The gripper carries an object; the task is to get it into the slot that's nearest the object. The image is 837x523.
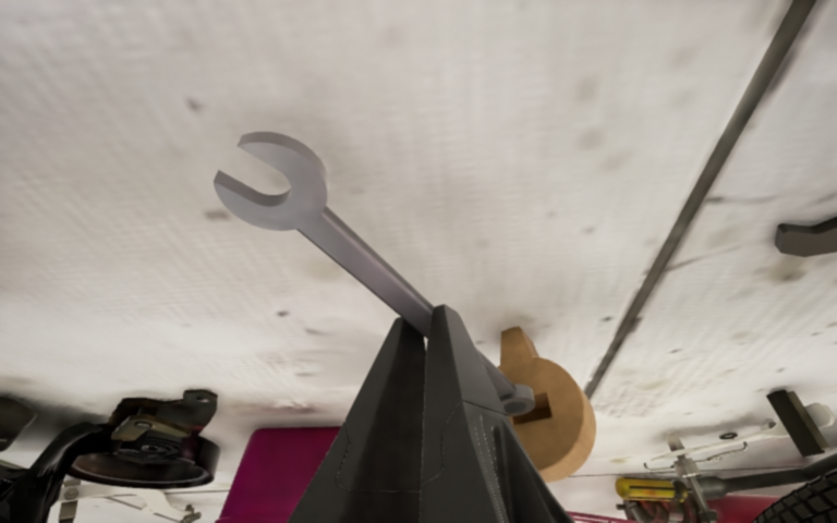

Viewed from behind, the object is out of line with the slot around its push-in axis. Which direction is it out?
Counterclockwise

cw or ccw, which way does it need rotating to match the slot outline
cw

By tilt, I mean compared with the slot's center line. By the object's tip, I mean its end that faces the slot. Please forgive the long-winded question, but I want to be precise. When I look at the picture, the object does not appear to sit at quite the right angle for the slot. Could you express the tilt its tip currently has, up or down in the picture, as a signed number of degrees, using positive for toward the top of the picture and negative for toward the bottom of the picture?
-2.4°

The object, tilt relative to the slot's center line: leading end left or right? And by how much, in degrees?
right, 1.9°

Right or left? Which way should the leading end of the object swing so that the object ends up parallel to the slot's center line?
left

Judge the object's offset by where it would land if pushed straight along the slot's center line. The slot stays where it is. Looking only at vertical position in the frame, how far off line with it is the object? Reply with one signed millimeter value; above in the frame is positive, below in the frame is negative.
-2.2 mm

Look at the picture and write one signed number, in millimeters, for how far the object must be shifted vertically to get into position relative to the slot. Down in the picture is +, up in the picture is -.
-2.2 mm

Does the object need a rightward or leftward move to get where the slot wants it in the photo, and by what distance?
Leftward, 1.2 mm

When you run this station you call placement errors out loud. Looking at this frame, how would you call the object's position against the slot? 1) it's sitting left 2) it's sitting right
2

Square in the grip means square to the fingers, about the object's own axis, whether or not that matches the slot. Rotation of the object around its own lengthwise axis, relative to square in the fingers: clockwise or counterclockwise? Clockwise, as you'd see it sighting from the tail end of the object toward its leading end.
counterclockwise

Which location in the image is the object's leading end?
[520, 408]

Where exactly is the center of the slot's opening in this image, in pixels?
[524, 410]

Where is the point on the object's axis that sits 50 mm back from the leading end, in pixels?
[466, 359]

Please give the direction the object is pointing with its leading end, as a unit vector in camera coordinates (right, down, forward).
[0.54, 0.56, 0.62]

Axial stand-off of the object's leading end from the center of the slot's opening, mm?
8.7 mm

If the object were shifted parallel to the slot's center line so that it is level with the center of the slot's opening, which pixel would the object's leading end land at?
[527, 414]

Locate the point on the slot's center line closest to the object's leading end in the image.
[517, 403]

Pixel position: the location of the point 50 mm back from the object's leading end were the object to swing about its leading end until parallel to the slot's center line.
[470, 364]
